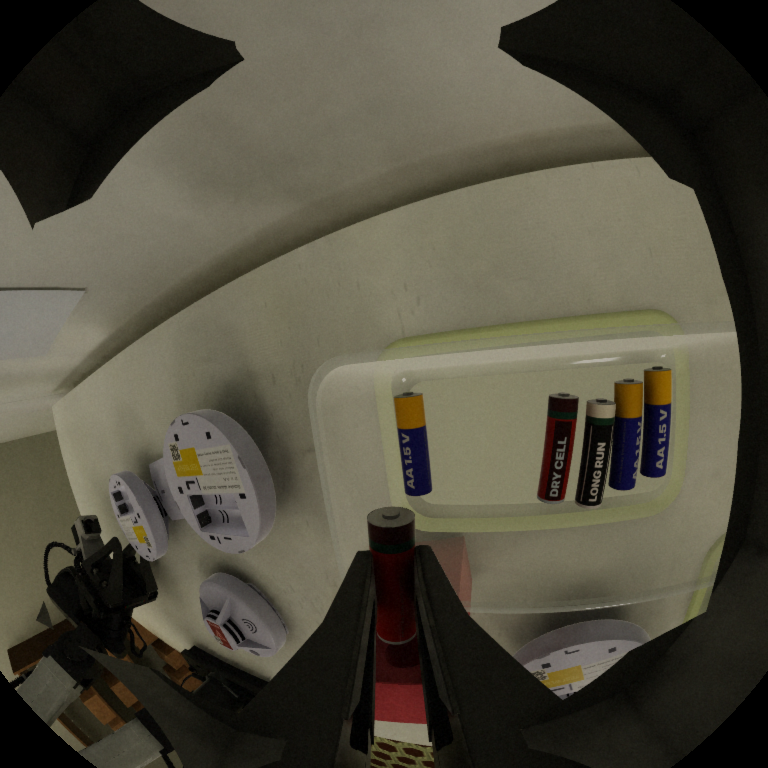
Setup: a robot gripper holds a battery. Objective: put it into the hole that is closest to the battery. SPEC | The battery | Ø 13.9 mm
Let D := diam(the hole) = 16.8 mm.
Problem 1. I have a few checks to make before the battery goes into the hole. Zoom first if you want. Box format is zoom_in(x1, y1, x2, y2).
zoom_in(290, 480, 500, 690)
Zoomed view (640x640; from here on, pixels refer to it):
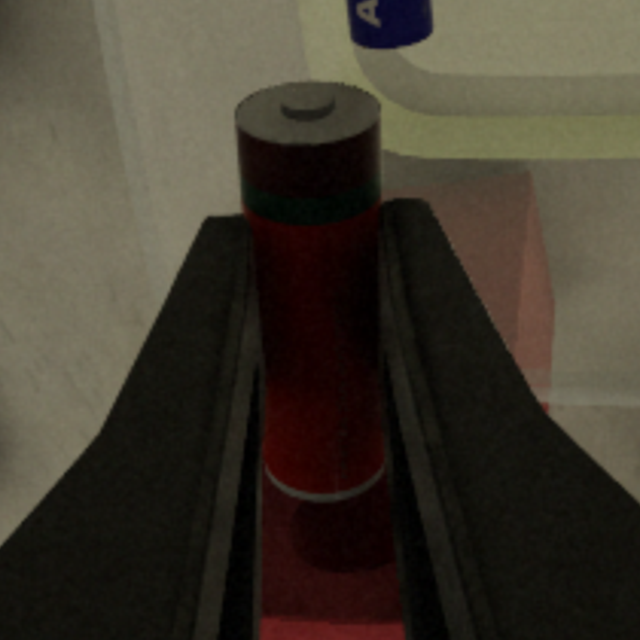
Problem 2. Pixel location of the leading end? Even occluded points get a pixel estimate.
(325, 461)
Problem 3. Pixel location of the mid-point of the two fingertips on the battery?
(316, 240)
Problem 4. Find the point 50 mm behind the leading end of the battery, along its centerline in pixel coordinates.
(307, 100)
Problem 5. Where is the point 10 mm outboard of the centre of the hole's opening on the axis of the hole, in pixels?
(339, 471)
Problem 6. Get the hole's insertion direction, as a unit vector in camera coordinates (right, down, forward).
[0.24, 0.97, 0.04]
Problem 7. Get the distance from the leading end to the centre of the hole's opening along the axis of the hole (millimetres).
9.2 mm
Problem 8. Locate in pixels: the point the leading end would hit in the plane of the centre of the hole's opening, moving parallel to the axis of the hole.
(342, 508)
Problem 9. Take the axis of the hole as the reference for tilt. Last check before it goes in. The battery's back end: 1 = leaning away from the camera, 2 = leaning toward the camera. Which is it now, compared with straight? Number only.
2
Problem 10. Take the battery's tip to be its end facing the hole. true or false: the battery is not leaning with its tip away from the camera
false
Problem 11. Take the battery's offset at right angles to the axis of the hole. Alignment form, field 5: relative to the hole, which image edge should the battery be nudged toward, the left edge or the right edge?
Right edge
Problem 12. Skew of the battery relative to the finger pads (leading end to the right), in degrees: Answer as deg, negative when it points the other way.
0
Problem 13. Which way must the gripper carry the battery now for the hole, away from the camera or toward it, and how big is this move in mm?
Toward the camera, 3.1 mm.
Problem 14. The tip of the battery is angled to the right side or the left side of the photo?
It is angled to the left side.
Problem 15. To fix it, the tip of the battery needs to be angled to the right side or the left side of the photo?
It needs to be angled to the right side.
